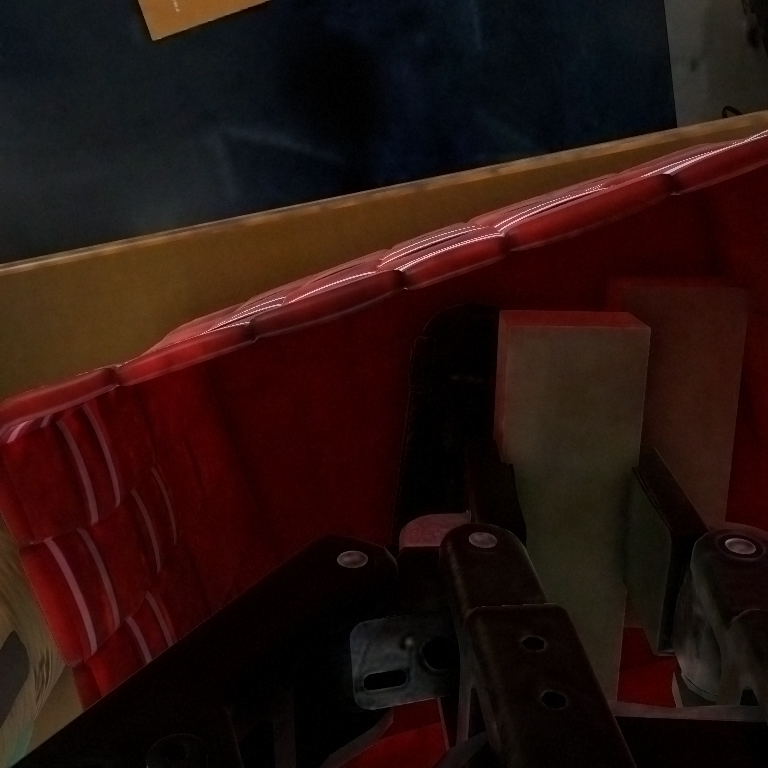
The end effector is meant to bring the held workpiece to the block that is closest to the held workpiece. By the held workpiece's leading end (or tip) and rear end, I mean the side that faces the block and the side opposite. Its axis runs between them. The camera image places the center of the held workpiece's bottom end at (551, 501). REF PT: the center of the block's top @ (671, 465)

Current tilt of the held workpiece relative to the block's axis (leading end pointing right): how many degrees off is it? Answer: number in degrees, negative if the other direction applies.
+1.0

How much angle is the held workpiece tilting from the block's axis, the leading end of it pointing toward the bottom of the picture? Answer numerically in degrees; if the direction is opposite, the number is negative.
-0.1

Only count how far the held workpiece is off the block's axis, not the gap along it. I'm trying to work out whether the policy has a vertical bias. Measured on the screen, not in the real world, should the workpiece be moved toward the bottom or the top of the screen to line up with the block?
Top

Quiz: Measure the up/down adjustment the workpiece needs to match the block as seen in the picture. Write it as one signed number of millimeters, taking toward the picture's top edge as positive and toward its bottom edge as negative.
+4 mm

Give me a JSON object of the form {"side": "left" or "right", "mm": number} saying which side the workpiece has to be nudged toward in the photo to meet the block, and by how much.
{"side": "right", "mm": 26}

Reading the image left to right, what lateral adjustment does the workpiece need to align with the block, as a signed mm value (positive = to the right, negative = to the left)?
+26 mm
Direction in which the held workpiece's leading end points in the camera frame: [0.02, -0.25, 0.97]
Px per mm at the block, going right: 4.9
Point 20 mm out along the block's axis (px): (704, 502)
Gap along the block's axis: 11 mm
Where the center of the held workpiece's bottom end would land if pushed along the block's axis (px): (542, 481)
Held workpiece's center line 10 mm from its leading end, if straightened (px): (560, 521)
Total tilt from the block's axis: 1.0°
